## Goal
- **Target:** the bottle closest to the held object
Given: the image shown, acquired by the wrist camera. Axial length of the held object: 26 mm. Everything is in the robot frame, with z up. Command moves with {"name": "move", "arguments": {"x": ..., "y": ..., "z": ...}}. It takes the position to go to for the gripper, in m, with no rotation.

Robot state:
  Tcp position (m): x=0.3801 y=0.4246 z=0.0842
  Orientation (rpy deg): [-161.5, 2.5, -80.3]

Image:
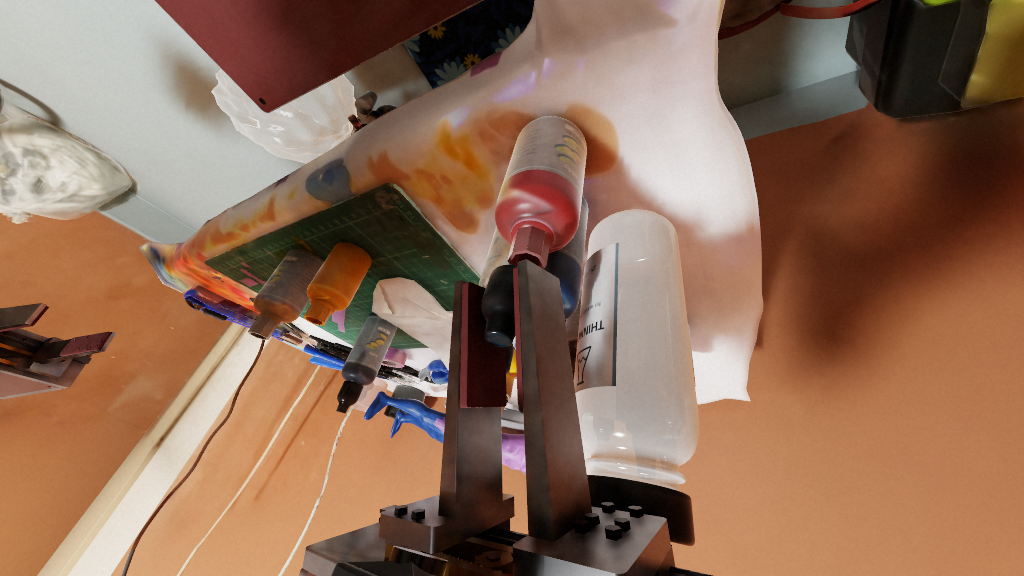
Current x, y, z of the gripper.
x=0.3801 y=0.4246 z=0.0842

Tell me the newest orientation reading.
[-161.5, 2.5, -80.3]
